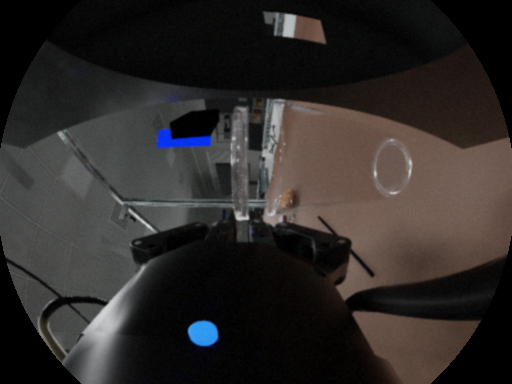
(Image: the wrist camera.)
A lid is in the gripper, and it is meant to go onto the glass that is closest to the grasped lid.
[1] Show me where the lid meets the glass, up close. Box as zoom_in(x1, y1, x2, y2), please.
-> zoom_in(90, 40, 330, 280)
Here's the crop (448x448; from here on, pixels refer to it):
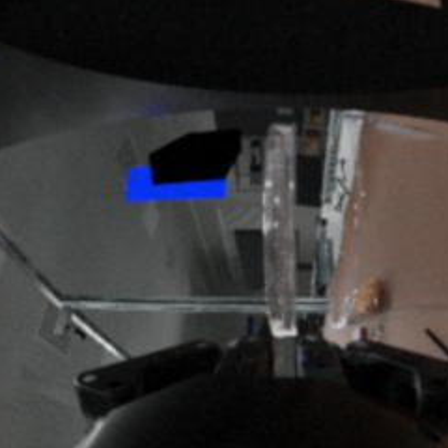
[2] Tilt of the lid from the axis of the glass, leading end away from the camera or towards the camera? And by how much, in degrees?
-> Towards, 1 degree
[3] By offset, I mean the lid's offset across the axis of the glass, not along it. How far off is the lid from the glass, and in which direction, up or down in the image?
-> 5 mm down
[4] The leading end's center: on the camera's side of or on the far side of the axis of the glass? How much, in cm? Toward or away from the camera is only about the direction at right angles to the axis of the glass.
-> Can't tell exactly from this view: somewhere between 1.0 cm to the camera's side and 1.8 cm to the far side. A closer look or another angle would help.
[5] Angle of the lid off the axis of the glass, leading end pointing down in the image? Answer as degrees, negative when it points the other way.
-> -2
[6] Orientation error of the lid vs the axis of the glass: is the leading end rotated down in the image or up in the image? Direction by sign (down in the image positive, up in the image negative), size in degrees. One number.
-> -2
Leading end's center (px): (296, 229)
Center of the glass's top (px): (333, 219)
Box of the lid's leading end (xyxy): [295, 122, 298, 336]
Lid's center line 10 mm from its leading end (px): (275, 229)
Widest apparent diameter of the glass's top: 218 px
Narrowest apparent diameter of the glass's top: 31 px
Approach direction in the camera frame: [1.00, 0.01, 0.06]
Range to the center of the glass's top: 15.2 cm
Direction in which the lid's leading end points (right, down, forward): [1.00, -0.02, 0.04]
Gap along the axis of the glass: 1.6 cm
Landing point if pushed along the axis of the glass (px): (331, 229)
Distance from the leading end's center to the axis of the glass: 1.0 cm
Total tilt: 2 degrees
